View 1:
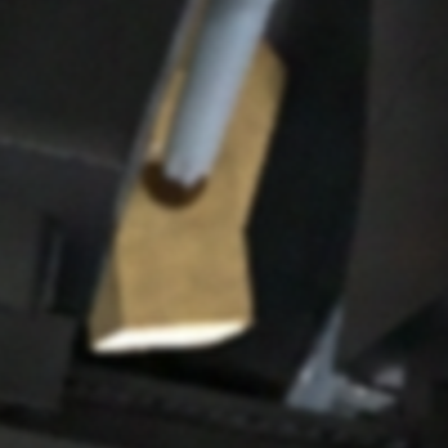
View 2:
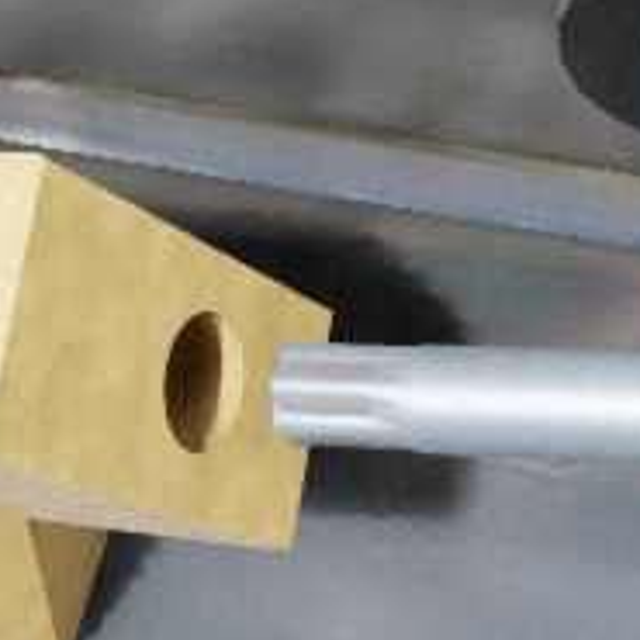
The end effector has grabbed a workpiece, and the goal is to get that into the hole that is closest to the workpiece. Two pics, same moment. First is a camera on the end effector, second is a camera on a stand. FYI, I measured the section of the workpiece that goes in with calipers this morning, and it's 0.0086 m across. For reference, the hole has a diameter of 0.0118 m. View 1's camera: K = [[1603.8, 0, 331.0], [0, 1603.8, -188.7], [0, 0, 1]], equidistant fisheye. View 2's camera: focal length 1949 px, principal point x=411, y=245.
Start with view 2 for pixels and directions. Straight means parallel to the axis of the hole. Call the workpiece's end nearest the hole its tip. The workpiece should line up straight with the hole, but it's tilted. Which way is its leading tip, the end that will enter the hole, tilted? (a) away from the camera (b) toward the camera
b
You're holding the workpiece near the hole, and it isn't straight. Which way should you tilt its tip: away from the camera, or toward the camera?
away
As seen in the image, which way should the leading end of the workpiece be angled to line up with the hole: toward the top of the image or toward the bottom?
top
